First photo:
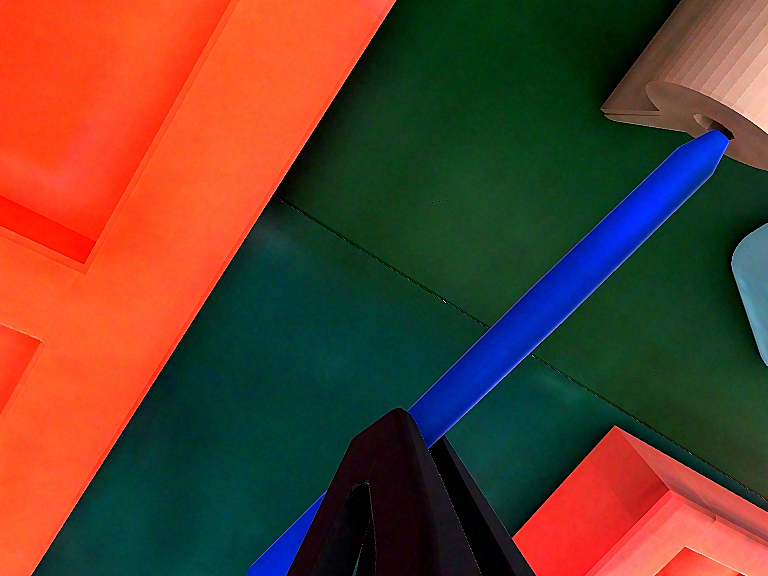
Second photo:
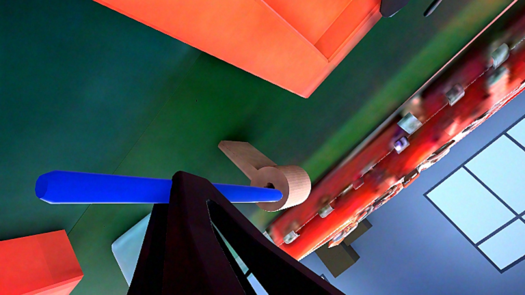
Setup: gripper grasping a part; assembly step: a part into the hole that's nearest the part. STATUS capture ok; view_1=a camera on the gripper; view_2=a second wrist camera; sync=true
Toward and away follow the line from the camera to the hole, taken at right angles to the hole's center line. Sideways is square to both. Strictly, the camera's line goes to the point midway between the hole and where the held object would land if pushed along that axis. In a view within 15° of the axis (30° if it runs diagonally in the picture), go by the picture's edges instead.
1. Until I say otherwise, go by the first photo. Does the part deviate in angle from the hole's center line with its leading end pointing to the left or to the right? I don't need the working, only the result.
Right
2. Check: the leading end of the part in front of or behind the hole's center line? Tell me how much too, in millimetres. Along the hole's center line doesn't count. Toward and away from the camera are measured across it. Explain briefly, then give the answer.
The first photo: leading end at (720, 135), hole at (713, 127)
The second photo: leading end at (280, 195), hole at (269, 188)
Let g be the gap along the axis, d the offset away from the first photo's camera, and s the offset to the right in the first photo
s ≈ 1.7 mm
In the first photo it looks 0.5 mm out along the axis: 0.97 g + 0.24 d = 0.5
In the second photo it looks -5.6 mm out along the axis: 0.5 g + 0.81 d + 0.29 s = -5.6
Solving: g = 2.8 mm, d = -9.3 mm
Answer: 9.3 mm in front
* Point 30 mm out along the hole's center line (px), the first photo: (597, 269)
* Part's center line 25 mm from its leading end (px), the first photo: (598, 254)
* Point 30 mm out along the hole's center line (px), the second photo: (239, 193)
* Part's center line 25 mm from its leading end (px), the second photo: (257, 194)
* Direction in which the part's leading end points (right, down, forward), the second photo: [0.49, 0.15, 0.86]
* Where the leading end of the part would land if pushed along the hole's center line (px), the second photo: (282, 194)
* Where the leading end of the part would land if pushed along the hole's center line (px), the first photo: (734, 119)
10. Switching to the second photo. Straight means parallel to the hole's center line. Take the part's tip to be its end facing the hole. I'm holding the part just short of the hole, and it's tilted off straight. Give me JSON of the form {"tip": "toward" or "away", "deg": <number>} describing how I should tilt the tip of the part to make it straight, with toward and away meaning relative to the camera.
{"tip": "toward", "deg": 3}
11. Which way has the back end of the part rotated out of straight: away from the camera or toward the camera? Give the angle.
Toward the camera, 3°
